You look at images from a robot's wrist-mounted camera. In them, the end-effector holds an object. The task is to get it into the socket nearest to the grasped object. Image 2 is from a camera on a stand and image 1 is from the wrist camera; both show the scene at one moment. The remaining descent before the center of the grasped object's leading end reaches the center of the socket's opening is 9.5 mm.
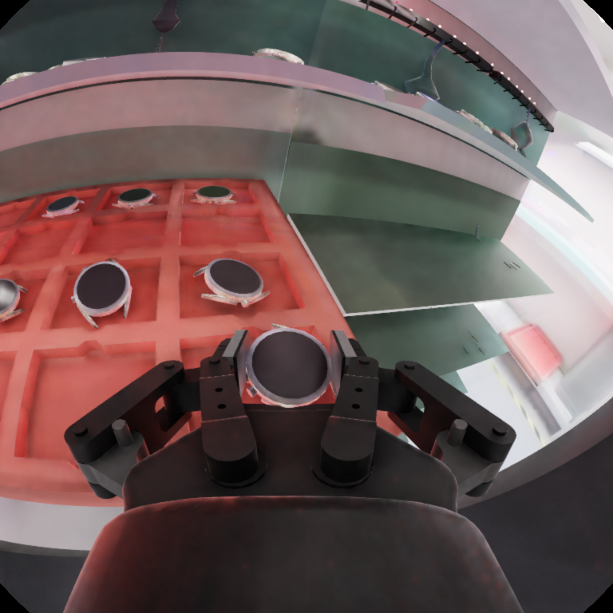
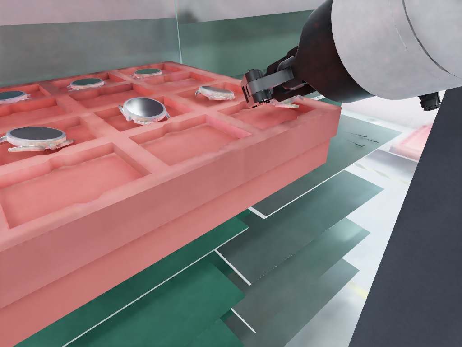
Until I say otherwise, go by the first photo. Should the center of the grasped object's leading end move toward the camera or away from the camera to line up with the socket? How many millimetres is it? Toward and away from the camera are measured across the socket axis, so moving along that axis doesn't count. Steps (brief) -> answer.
The first photo: lower end at (287, 371), socket at (262, 380)
The second photo: lower end at (276, 99), socket at (266, 109)
Let g be the gap along the axis, d the offset away from the first photo's camera, and s the offset to the right in the first photo
s ≈ 12.1 mm
In the first photo it looks 7.1 mm out along the axis: 0.52 g + 0.85 d - 0.06 s = 7.1
In the second photo it looks 11.5 mm out along the axis: 0.94 g + 0.31 d + 0.12 s = 11.5
Solving: g = 9.6 mm, d = 3.3 mm
Answer: toward, 3.3 mm

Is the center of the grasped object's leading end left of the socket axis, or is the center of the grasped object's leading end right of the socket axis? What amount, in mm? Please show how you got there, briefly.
Lower end at (287, 371), socket at (262, 380)
Gap along the axis ≈ 9.5 mm
Pushed straight in, it lands at (284, 380)
Its miss has a component of 21.2 px right
Scale that way ≈ 1.75 px/mm
Offset = 21.2 / 1.75 = 12.1 mm
Answer: right, 12.1 mm

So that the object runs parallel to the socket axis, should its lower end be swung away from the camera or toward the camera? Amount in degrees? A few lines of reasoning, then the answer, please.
If it were straight, the object would be seen about 34° from end-on
It's seen about 28° from end-on
Its tail end leans 34 - 28 = 6° toward the camera, so its lower end points away from the camera
Answer: toward, 6 degrees
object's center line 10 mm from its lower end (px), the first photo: (290, 363)
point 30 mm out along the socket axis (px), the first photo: (269, 348)
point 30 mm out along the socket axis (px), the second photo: (268, 83)
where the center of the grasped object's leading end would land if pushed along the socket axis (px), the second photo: (275, 107)

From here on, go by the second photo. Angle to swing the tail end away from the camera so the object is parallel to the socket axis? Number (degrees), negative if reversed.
6
